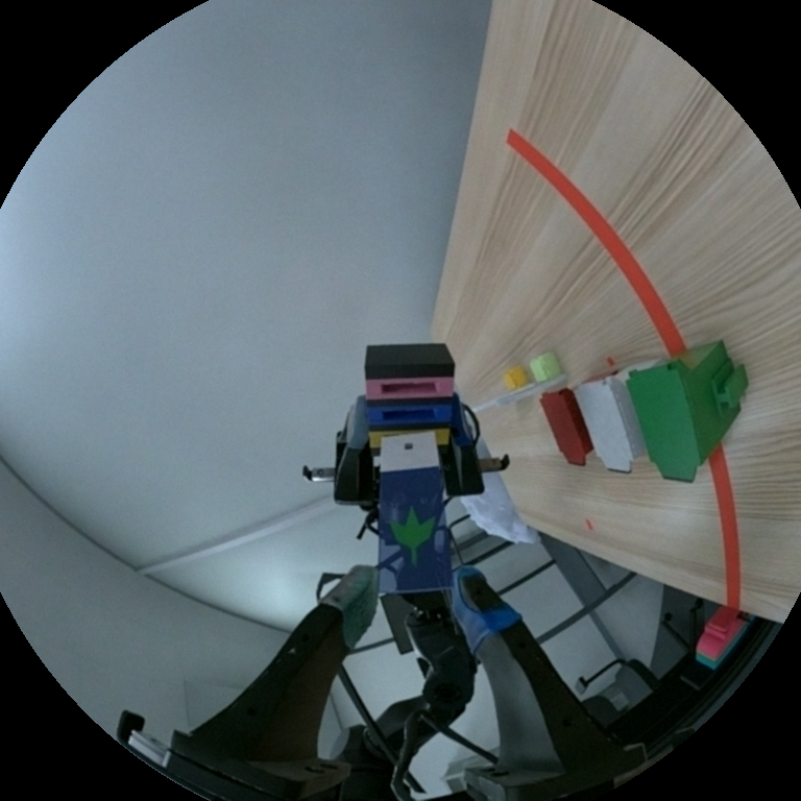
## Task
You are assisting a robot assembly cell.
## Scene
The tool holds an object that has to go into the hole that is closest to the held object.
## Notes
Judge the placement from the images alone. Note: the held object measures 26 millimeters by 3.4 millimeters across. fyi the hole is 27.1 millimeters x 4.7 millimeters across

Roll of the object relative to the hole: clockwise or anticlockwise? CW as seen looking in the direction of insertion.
anticlockwise
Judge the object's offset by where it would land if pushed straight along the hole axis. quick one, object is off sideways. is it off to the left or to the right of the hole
to the left
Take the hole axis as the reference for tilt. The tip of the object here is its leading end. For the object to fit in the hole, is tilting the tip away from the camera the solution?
Yes
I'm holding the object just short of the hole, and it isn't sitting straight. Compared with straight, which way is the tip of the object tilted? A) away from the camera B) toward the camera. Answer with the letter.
B
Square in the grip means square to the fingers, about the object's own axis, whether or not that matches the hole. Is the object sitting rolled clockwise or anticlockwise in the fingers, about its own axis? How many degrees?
6 deg anticlockwise
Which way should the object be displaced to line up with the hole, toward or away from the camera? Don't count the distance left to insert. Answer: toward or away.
toward
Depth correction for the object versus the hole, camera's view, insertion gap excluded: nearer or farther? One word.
nearer
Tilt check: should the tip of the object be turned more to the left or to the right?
left
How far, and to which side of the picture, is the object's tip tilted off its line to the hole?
2° to the right
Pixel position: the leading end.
(408, 436)
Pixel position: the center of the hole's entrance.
(410, 414)
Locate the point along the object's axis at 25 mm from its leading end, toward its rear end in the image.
(410, 476)
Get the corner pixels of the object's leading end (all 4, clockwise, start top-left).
(381, 436), (434, 430), (435, 435), (382, 441)
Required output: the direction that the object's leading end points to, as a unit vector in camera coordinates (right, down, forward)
[-0.02, -0.61, 0.79]
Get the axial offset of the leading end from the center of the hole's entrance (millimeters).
14.5
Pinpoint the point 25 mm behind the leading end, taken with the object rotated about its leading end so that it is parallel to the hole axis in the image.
(412, 472)
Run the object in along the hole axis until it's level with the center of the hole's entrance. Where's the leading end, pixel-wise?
(406, 419)
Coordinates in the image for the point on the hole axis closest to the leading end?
(412, 431)
